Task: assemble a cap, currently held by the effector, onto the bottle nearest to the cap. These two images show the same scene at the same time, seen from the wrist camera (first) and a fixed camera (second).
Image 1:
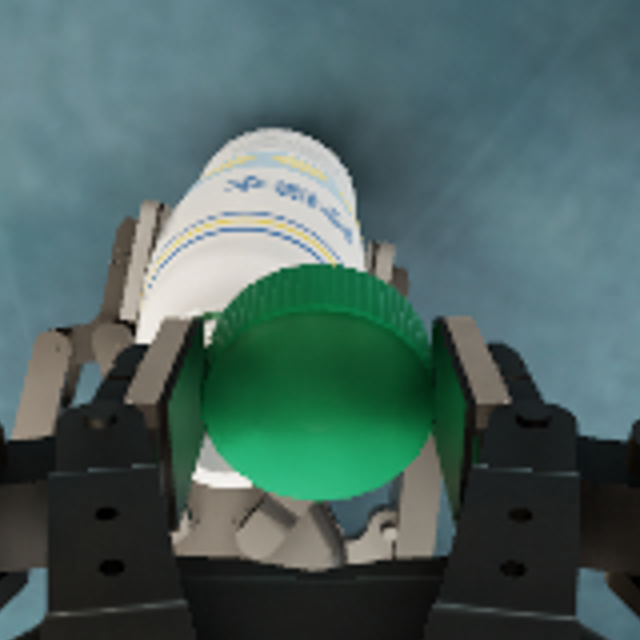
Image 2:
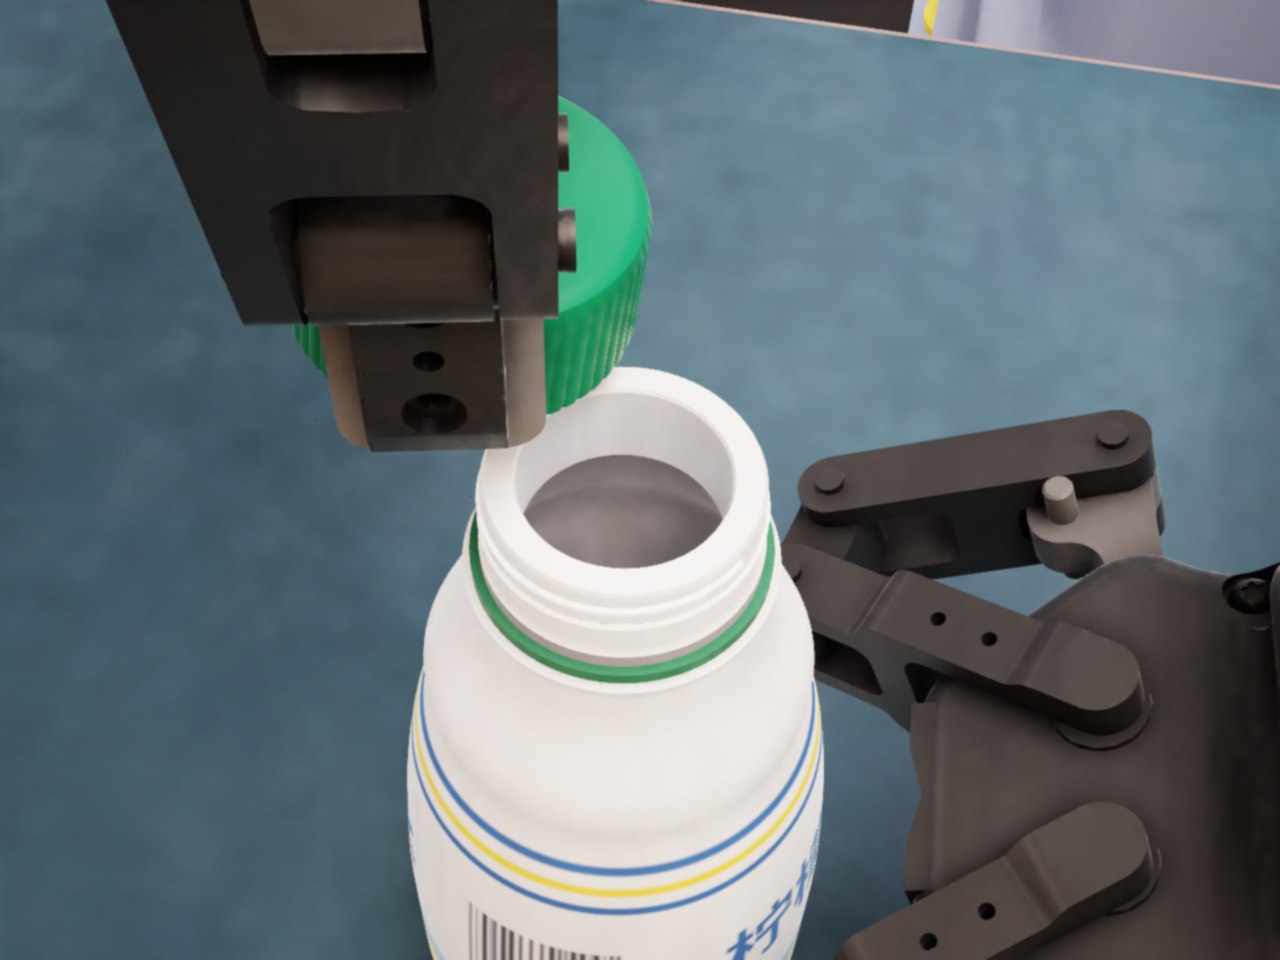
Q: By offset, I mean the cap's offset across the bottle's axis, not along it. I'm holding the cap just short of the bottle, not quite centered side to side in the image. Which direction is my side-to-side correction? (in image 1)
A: Leftward.
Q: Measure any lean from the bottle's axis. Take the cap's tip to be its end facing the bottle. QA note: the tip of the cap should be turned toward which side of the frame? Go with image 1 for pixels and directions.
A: Right
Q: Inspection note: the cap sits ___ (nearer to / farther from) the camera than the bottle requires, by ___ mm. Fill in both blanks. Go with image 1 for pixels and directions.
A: Nearer to, 21.2 mm
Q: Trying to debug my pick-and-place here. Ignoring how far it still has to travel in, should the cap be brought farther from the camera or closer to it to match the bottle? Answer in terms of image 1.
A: Farther
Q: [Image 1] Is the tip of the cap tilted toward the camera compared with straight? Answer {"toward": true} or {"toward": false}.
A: {"toward": true}
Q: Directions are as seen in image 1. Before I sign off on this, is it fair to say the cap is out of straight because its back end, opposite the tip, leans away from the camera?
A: Yes
